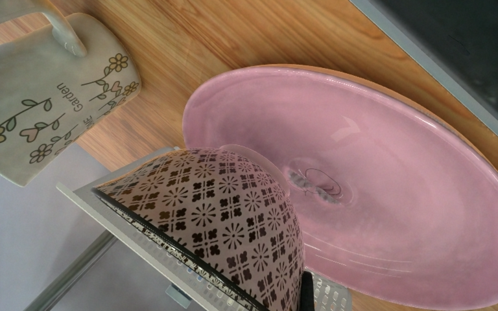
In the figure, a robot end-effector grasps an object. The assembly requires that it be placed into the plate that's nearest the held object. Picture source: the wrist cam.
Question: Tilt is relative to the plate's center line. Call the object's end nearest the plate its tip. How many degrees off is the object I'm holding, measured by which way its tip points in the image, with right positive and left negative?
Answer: -2.0°
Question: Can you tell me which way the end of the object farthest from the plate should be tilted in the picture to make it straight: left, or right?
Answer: Left
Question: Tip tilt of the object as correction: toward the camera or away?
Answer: As correction, the tip should be tilted 2.5° away from the camera.
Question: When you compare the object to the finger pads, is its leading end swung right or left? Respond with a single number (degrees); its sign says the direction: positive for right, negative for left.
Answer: 18.7
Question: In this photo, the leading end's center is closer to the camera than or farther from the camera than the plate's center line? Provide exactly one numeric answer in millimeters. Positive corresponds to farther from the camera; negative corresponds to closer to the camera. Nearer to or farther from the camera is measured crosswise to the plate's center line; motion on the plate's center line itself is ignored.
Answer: -14.6
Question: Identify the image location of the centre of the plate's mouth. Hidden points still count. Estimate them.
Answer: (301, 212)
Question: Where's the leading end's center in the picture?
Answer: (252, 173)
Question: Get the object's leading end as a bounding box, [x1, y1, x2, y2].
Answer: [218, 143, 290, 199]
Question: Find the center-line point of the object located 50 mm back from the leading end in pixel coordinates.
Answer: (203, 244)
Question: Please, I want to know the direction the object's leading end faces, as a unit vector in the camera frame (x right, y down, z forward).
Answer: [0.52, -0.71, 0.47]
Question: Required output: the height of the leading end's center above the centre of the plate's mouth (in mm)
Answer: 3.7 mm
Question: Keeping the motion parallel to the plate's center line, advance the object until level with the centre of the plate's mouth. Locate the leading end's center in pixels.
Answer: (255, 169)
